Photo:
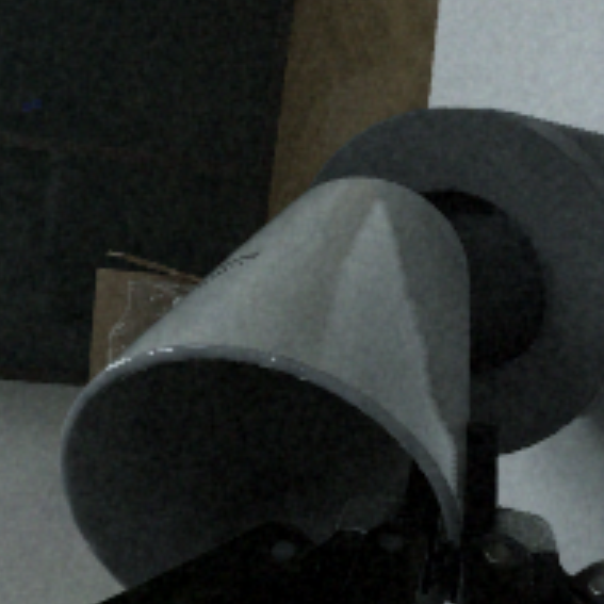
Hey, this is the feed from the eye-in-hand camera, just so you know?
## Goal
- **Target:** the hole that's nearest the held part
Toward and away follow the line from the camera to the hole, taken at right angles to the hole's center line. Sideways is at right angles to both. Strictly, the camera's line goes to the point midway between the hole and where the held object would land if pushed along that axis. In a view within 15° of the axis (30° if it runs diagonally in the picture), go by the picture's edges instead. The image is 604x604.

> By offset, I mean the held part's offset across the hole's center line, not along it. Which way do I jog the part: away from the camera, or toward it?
toward
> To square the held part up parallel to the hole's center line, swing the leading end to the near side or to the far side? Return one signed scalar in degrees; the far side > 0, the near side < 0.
-5
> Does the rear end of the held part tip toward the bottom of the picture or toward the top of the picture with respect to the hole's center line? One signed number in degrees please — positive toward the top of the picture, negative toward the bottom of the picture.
-17
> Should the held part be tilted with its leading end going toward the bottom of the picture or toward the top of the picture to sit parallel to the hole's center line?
down
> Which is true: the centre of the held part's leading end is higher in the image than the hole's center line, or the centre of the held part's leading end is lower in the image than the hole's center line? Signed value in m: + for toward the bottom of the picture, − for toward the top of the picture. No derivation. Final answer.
-0.0183
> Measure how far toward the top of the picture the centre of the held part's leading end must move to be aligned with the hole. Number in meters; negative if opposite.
-0.0183
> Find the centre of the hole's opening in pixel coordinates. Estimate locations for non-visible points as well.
x=445, y=291
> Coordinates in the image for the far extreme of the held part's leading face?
x=287, y=324
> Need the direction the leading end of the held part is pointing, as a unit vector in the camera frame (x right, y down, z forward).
[0.19, -0.32, 0.93]
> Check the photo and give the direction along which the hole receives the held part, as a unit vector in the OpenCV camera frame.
[0.42, -0.11, 0.90]
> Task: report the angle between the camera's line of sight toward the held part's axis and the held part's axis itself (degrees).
26 deg
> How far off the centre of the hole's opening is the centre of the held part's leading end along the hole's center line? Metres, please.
Can't tell exactly from this far: roughly 0.0110 to 0.0400 m. A closer look would settle it.
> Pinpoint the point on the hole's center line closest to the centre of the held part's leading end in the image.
x=422, y=307
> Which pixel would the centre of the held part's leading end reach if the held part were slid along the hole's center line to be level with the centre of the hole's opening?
x=392, y=263
